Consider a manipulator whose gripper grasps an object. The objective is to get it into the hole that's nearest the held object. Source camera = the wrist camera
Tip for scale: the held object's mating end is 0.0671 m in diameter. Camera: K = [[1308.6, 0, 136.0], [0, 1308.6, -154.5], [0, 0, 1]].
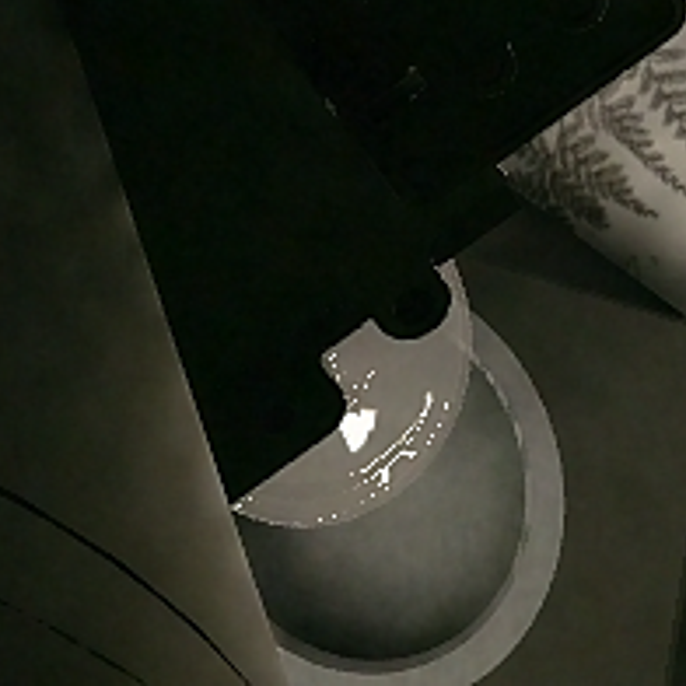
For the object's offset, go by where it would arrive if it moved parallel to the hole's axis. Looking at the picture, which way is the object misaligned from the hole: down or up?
Up
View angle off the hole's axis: 3°
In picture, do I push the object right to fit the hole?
Yes
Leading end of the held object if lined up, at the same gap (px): (348, 474)
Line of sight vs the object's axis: 23°
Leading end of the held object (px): (302, 338)
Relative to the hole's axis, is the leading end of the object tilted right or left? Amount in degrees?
Hard to tell from this view: probably between 23° left and 19° right. I'd look again from closer, or from another side.
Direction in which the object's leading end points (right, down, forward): [0.43, 0.53, 0.73]
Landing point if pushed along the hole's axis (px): (310, 345)
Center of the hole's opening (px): (354, 474)
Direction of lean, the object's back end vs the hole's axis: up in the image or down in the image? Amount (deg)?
Can't tell exactly from this view: somewhere between 43° up and 1° up. A closer look or another angle would help.
